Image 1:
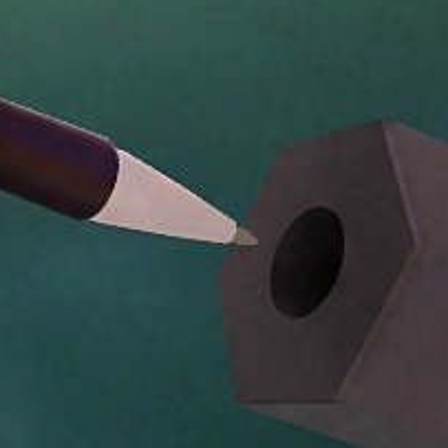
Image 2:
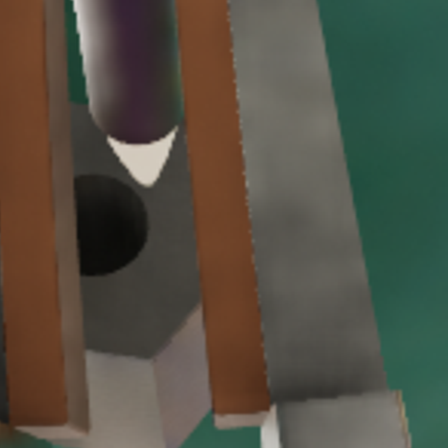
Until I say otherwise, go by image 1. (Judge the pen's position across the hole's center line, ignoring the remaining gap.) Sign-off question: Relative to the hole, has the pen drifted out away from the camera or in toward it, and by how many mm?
Out away from the camera, 7.2 mm
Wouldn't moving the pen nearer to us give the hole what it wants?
Yes
